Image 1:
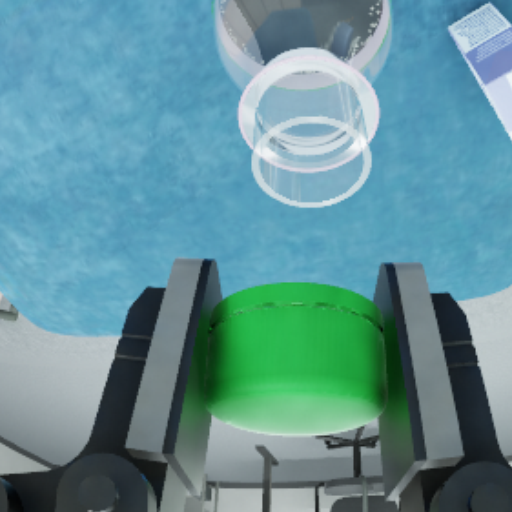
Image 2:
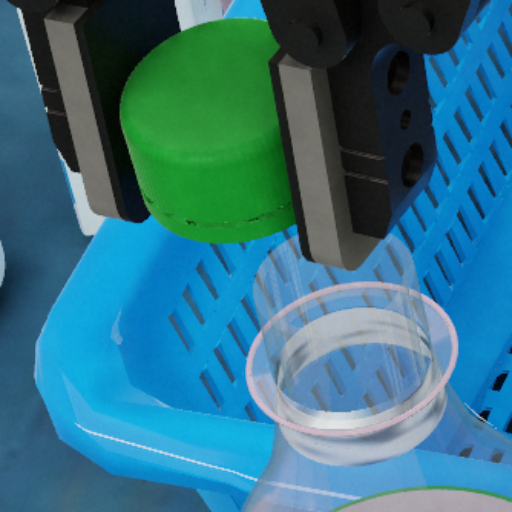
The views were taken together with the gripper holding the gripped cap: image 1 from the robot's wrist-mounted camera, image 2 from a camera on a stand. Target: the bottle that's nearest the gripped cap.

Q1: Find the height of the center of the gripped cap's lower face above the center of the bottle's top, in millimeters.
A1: 31.3 mm

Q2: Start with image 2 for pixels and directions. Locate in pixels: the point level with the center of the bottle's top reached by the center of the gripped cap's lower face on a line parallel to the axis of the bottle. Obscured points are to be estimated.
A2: [282, 321]

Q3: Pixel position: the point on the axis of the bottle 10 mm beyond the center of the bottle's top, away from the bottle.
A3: [322, 231]

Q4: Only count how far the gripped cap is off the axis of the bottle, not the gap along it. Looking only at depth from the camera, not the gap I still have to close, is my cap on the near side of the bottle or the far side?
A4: It's on the near side.

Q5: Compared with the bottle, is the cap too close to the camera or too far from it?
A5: Too close

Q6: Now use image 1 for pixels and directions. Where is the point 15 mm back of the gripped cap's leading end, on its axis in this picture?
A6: [295, 406]

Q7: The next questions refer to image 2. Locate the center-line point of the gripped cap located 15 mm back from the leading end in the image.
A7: [221, 93]

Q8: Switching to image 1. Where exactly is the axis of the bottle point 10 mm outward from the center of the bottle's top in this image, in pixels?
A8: [313, 200]

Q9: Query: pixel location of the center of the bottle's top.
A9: [311, 165]

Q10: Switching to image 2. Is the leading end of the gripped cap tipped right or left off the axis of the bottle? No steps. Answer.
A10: right

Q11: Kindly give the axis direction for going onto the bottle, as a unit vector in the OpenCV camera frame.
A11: [0.19, 0.70, 0.69]

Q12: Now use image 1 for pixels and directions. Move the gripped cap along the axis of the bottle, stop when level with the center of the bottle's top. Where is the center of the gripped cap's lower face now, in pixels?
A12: [295, 201]

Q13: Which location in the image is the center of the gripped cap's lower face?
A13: [296, 326]

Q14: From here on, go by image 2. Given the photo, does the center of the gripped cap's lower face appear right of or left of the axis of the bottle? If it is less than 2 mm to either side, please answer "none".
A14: left

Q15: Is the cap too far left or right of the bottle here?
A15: left

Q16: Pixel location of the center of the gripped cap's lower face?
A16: [244, 167]

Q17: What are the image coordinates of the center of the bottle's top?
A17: [333, 279]

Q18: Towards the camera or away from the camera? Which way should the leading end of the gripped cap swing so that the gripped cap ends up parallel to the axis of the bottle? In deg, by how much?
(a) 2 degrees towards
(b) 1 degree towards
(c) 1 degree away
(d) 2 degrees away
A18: a

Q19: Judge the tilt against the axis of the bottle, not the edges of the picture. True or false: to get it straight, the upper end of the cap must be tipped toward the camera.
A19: False

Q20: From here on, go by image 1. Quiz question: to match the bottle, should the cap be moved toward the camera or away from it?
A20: Toward it

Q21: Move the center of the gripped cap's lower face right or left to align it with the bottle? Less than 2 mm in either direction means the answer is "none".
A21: right
